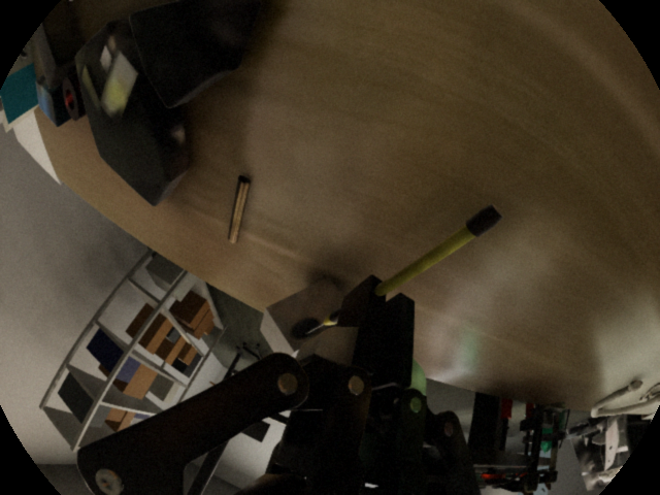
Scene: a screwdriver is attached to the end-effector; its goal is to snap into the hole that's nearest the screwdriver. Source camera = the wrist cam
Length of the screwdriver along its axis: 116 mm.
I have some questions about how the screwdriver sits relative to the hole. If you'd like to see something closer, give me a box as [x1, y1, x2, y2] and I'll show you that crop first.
[250, 270, 360, 380]
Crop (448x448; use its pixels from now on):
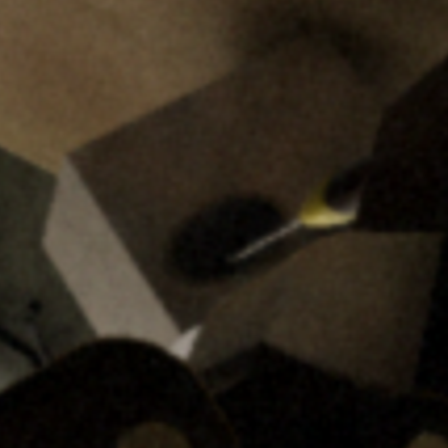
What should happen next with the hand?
Tilt the screwdriver's rear end 12° left, pivoting on its leading end. Move the screwdriver 1.9 mm right and 5.9 mm up in the image. Then slide it straight in.
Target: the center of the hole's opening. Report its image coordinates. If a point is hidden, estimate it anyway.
[228, 238]
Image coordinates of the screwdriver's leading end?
[224, 261]
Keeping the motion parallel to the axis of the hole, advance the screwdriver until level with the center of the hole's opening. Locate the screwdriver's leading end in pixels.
[213, 274]
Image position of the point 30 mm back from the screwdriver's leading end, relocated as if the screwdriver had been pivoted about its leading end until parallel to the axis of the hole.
[284, 186]
